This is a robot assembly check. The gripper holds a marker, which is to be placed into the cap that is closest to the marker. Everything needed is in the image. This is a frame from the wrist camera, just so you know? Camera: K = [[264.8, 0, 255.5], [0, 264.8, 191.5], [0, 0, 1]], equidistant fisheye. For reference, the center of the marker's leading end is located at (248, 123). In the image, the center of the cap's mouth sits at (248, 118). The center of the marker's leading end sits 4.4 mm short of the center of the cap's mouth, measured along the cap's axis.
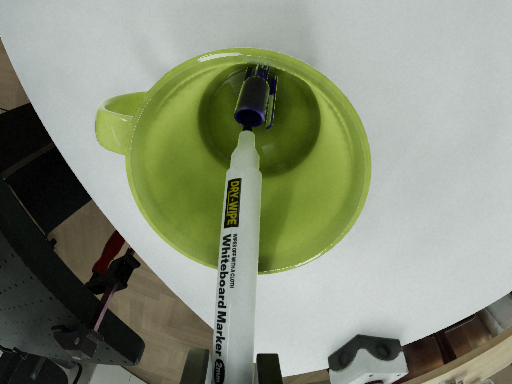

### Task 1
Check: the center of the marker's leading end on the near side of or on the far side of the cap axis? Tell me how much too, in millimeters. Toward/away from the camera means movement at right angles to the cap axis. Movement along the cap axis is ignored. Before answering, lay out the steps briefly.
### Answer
Leading end at (248, 123), cap at (248, 118)
Gap along the axis ≈ 4.4 mm
Pushed straight in, it lands at (249, 116)
Its miss has a component of 2.2 px to the near side
Scale that way ≈ 1.3 px/mm
Offset = 2.2 / 1.3 = 1.7 mm
=> Near side, 1.7 mm

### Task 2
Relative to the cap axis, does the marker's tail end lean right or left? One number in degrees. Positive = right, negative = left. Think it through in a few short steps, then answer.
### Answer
Leading end at (248, 123)
50 mm back along its center line: (240, 222)
If it were straight, that would be at (227, 221)
The difference has a component of 13.5 px right
At about 2.54 px/mm, that's 13.5 / 2.54 = 5.3 mm
Its tail end leans asin(5.3 / 50) = 6° that way, so its leading end points left
=> 6
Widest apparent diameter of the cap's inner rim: 27 px
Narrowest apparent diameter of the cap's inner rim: 17 px
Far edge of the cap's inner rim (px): (247, 126)
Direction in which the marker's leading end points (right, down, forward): [0.04, -0.91, 0.42]
